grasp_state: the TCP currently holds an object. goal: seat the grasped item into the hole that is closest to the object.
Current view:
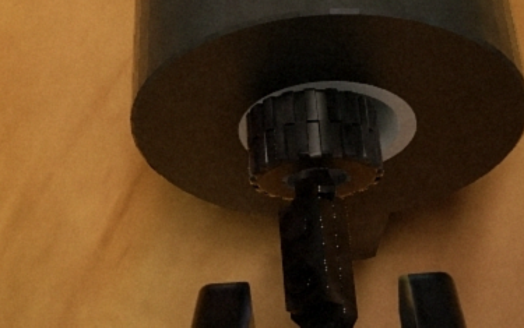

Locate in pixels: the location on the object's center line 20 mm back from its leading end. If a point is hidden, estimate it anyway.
(321, 233)
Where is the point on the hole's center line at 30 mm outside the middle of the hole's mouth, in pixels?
(340, 299)
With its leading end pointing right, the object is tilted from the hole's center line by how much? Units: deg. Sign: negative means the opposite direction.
-1
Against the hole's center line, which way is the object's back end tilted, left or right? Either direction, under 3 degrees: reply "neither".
neither
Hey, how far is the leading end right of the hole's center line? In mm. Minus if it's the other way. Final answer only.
-2.5
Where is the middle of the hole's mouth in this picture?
(326, 130)
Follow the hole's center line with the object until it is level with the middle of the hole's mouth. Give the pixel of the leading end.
(309, 103)
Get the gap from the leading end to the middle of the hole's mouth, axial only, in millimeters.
1.9
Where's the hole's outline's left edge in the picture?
(254, 133)
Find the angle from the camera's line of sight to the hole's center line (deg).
59
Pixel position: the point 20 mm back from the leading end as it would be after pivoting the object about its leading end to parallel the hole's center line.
(317, 225)
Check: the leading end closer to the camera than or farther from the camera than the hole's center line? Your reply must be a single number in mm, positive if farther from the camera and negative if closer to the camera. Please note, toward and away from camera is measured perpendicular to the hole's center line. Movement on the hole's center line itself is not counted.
-8.5
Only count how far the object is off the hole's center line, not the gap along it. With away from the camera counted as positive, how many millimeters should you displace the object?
8.5 mm
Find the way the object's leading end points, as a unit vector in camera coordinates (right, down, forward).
[-0.01, -0.87, 0.49]
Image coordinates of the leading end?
(310, 112)
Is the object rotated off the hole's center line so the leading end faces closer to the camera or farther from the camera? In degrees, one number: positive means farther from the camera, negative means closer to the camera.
-9
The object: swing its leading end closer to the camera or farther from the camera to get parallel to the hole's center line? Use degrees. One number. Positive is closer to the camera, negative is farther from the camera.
-9
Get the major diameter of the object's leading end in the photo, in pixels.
131
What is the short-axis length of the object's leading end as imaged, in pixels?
52
